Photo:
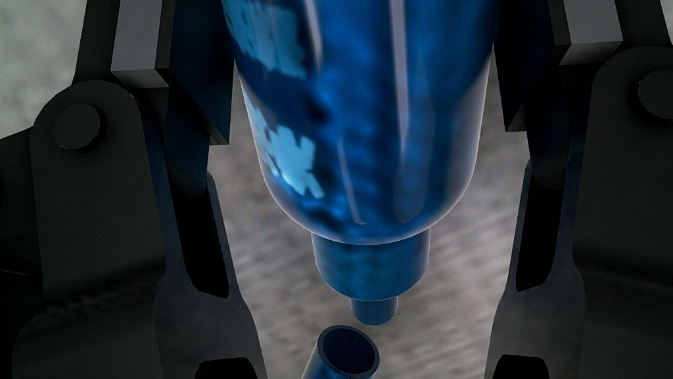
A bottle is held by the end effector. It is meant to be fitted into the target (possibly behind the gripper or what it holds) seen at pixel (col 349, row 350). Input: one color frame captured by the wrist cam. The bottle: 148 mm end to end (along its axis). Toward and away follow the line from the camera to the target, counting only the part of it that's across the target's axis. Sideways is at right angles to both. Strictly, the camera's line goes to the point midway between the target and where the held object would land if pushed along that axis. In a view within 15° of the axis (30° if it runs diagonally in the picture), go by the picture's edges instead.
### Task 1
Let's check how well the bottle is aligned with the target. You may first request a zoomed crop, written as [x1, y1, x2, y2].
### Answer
[230, 99, 510, 379]
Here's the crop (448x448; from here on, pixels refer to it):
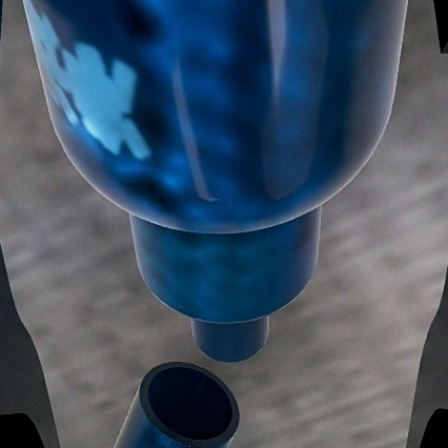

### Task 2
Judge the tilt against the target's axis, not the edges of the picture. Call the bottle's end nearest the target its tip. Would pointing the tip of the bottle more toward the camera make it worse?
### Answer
No

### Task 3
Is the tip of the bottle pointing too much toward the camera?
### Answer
No

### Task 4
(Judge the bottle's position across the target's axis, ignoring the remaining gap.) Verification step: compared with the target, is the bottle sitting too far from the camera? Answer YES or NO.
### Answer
YES

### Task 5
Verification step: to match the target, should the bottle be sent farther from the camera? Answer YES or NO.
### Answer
NO

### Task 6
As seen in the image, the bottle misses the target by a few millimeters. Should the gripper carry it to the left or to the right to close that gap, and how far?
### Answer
To the left, 1.0 mm

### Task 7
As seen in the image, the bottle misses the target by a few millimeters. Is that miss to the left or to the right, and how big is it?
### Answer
To the right, 1.0 mm
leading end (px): (230, 332)
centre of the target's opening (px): (190, 401)
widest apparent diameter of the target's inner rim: 89 px
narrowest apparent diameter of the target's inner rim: 65 px
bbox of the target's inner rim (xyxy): [147, 367, 232, 439]
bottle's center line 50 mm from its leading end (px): (219, 93)
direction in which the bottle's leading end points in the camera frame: [0.08, 0.74, 0.67]
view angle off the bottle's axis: 34.4°
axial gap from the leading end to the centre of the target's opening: 15.5 mm
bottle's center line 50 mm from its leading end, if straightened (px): (357, 68)
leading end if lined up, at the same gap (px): (220, 338)
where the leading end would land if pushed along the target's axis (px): (200, 395)
